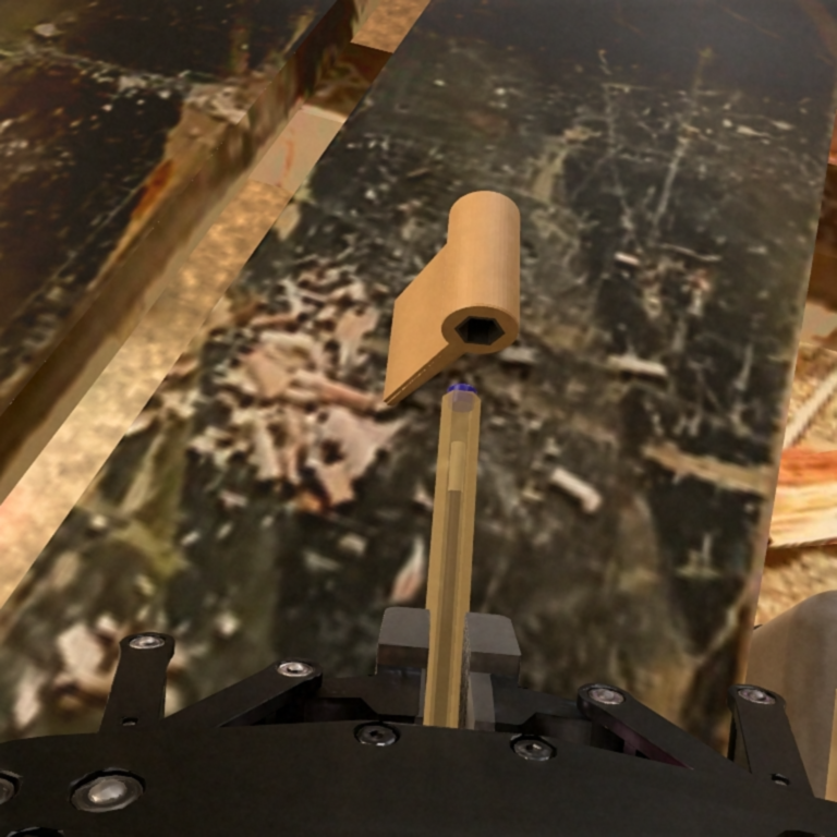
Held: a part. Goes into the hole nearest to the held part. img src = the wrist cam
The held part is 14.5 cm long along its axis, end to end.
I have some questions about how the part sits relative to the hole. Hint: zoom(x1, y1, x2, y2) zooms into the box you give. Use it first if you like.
zoom(300, 220, 670, 590)
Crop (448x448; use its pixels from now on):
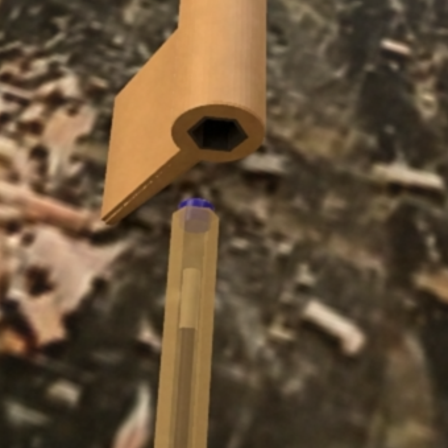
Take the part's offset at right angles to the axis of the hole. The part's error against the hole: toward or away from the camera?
Toward
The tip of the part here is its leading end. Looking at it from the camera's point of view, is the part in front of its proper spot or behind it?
front
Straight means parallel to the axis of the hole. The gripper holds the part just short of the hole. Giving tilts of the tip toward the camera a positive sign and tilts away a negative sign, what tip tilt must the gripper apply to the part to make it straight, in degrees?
-7°
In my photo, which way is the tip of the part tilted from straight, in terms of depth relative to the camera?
Toward the camera
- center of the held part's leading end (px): (196, 205)
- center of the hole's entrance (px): (217, 134)
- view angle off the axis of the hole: 52 deg
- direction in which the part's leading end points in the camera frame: [0.09, -0.91, 0.41]
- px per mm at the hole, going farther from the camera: 3.4
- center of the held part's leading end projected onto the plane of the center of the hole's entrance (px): (201, 118)
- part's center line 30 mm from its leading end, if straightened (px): (187, 372)
